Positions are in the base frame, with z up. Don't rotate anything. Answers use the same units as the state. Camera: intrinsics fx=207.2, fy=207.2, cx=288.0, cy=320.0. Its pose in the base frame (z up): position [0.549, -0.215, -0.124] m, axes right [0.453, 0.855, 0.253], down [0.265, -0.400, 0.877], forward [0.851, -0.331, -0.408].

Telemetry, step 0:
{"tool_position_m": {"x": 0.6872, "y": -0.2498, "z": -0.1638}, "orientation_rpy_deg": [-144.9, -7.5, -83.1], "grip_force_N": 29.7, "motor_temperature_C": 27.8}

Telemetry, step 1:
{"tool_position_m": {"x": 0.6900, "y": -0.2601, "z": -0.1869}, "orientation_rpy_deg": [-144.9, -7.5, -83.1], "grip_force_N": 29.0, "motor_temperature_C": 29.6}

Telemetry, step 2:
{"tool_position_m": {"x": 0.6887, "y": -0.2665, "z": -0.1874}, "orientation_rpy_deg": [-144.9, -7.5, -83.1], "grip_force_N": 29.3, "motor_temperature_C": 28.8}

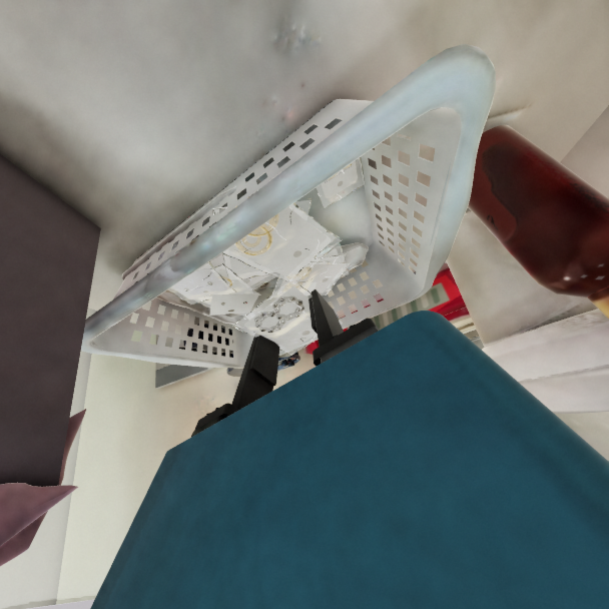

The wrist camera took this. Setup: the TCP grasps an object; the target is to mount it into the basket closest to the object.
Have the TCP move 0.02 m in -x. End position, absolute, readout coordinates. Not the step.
{"x": 0.6687, "y": -0.2665, "z": -0.1874}

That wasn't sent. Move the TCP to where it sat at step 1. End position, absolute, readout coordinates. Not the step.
{"x": 0.6900, "y": -0.2601, "z": -0.1869}
